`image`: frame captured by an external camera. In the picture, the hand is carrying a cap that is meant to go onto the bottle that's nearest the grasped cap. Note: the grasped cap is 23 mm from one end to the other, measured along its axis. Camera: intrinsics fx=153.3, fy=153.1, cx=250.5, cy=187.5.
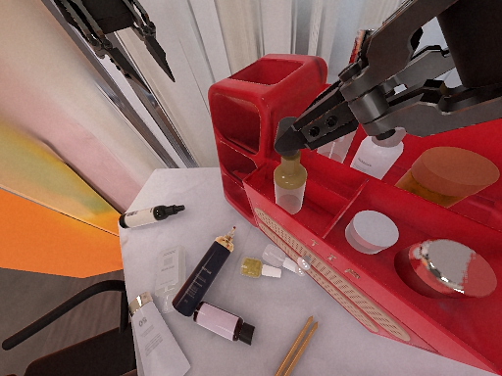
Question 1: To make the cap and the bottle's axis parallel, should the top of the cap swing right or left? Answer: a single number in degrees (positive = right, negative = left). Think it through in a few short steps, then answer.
Lower end at (285, 147)
10 mm back along its center line: (288, 138)
If it were straight, that would be at (286, 138)
The difference has a component of 2.8 px right
At about 1.25 px/mm, that's 2.8 / 1.25 = 2.2 mm
Its top leans asin(2.2 / 10) = 13° that way, so its lower end points left
Answer: -13
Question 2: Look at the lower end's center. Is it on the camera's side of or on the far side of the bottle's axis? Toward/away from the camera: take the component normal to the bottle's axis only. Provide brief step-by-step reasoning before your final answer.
Lower end at (285, 147), bottle at (290, 153)
Gap along the axis ≈ 4.5 mm
Pushed straight on, it lands at (285, 151)
Its miss has a component of 2.2 px away from the camera
Scale that way ≈ 0.75 px/mm
Offset = 2.2 / 0.75 = 2.9 mm
Answer: far side
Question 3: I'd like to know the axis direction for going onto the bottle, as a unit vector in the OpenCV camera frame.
[0.17, 0.60, 0.79]
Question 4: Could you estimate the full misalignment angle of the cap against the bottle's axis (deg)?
13 degrees
